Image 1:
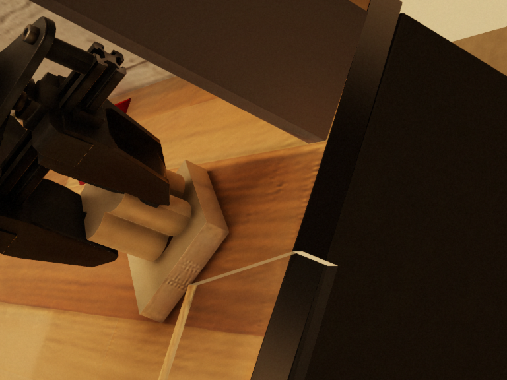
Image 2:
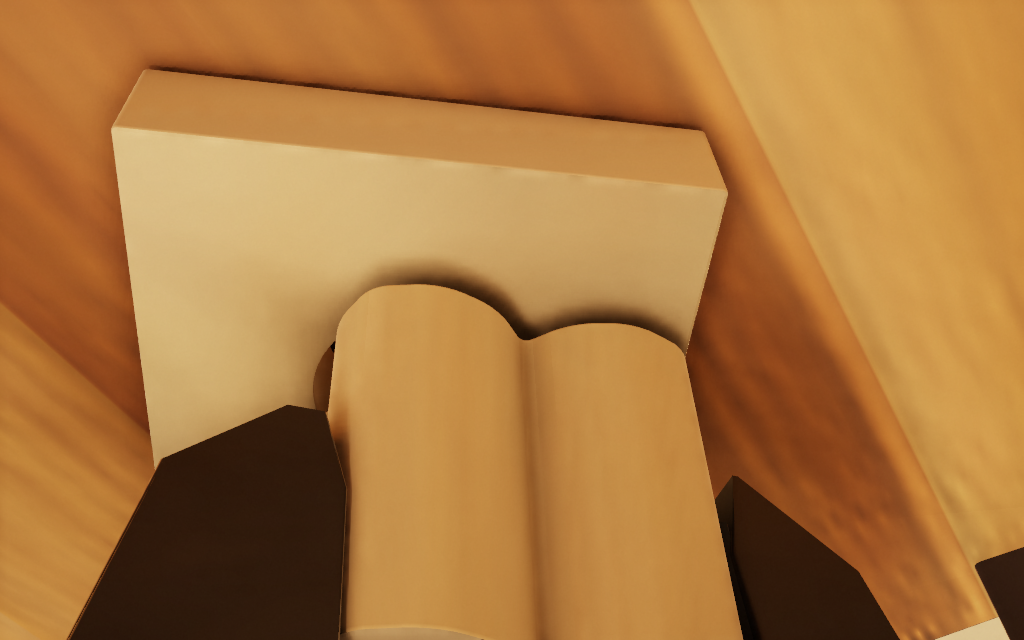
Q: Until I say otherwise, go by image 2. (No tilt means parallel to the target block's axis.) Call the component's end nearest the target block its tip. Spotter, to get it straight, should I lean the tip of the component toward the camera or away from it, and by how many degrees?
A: Away from the camera, 8°

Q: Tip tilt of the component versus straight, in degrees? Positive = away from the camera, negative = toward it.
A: -8°

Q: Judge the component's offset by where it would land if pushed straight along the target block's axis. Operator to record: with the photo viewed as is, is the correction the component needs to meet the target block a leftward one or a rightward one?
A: Leftward

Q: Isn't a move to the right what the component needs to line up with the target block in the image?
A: No

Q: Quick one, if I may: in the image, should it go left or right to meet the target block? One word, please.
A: left

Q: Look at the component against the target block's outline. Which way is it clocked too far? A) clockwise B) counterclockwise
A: A
